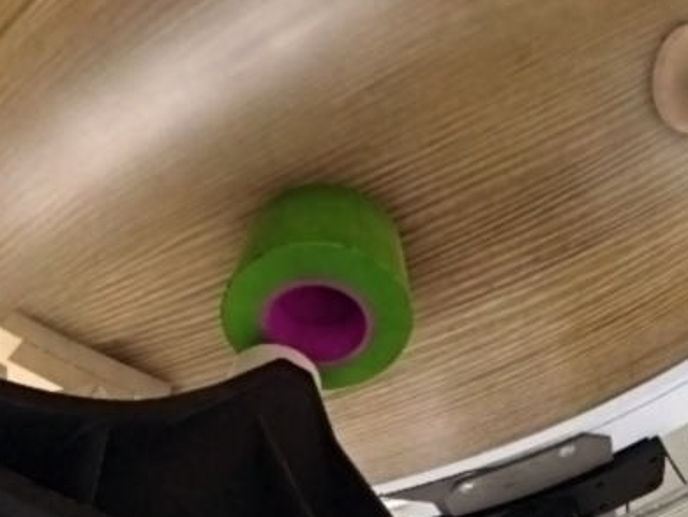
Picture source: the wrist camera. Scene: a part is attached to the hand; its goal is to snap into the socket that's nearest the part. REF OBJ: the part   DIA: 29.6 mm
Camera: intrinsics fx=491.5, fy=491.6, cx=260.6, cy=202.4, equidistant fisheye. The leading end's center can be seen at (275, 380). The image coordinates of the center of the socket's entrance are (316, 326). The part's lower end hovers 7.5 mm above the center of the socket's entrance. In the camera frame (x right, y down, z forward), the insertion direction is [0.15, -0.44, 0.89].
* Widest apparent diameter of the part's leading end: 91 px
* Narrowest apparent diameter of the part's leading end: 69 px
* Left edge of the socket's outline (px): (265, 319)
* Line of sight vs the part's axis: 40°
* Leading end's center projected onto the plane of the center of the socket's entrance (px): (277, 364)
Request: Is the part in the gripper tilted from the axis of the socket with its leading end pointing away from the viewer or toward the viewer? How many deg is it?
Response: 8° away
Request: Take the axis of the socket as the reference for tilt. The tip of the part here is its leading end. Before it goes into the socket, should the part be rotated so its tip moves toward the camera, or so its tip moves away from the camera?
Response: It should be rotated so its tip moves toward the camera.
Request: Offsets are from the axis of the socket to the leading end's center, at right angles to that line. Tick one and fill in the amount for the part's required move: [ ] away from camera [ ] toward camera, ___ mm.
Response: Toward camera, 18.7 mm
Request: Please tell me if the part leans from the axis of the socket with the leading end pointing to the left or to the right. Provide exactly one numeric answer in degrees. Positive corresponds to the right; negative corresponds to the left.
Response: +1
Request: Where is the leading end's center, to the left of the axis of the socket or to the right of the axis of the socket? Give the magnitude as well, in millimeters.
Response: 10.5 mm left
